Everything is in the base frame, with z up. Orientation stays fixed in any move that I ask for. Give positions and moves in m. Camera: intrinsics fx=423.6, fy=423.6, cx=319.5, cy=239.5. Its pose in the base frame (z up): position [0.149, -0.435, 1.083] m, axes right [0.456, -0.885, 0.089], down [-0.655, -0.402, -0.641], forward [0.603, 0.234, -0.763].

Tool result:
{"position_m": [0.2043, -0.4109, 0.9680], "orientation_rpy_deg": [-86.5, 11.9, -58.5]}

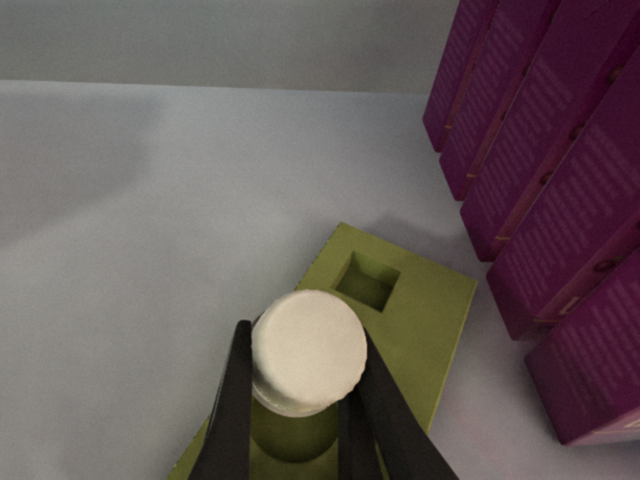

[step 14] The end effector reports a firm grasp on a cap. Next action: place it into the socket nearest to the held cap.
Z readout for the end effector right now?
0.9680 m

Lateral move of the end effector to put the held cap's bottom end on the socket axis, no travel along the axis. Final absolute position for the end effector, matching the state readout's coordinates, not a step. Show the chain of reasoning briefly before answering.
Now at [0.2043, -0.4109, 0.9680]
Move by [-0.0036, -0.0034, 0.0000]
x: 0.2043 - 0.0036 = 0.2007
y: -0.4109 - 0.0034 = -0.4143
z: 0.9680 + 0.0000 = 0.9680
Answer: [0.2007, -0.4143, 0.9680]
